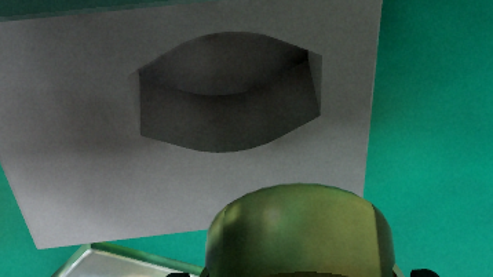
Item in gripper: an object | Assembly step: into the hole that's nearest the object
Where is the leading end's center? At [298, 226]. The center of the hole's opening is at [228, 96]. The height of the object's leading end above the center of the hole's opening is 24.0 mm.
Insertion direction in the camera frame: [-0.13, -0.72, 0.68]
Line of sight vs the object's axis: 58°
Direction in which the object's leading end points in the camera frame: [-0.01, -0.74, 0.67]
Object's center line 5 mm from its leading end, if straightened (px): [303, 256]
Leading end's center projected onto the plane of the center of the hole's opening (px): [277, 103]

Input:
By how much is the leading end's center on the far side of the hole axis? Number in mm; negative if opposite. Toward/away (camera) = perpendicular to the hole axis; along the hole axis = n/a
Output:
3.3

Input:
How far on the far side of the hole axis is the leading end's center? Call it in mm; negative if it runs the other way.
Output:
3.3

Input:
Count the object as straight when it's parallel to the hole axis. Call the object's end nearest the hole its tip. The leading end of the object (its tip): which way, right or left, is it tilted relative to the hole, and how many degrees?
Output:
Right, 7°

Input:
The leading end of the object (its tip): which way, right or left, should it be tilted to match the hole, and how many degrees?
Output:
Left, 7°
